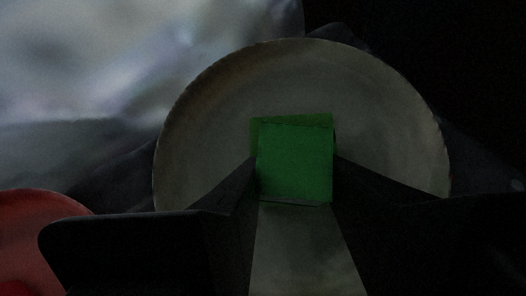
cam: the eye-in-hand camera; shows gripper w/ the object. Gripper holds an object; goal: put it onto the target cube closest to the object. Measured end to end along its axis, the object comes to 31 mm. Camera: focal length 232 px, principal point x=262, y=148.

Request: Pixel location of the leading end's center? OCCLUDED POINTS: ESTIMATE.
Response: x=289, y=174
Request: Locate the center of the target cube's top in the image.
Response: x=292, y=154
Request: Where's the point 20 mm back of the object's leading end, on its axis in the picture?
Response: x=292, y=165
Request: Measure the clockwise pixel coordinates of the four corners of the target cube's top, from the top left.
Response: x=249, y=117, x=332, y=111, x=344, y=197, x=249, y=200
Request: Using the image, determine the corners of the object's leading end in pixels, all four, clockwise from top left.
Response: x=263, y=144, x=319, y=149, x=317, y=207, x=256, y=200
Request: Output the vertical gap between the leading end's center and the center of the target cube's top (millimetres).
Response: 4
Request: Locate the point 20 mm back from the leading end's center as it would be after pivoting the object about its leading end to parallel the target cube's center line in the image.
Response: x=289, y=164
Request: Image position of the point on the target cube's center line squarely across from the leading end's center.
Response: x=293, y=152
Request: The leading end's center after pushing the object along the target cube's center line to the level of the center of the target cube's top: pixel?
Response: x=289, y=175
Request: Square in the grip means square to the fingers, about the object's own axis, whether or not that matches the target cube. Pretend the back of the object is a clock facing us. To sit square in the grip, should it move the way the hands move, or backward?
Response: It should move backward, 9°.
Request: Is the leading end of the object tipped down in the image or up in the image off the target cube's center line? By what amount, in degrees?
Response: 1 deg up
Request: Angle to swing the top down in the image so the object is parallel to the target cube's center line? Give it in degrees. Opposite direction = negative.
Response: -1
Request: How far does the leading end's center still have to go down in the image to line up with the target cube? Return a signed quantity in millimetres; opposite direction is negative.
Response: -12
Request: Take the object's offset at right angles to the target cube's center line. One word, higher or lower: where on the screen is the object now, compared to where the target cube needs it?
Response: lower
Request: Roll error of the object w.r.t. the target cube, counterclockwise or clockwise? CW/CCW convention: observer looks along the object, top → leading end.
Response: Clockwise
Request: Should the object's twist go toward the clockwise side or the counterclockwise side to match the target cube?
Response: counterclockwise
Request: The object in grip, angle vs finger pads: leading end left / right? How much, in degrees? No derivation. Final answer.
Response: 0 deg
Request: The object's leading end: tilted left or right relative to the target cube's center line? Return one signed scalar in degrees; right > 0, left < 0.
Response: -4
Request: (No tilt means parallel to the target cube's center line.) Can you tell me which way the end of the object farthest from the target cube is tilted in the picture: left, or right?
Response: Right
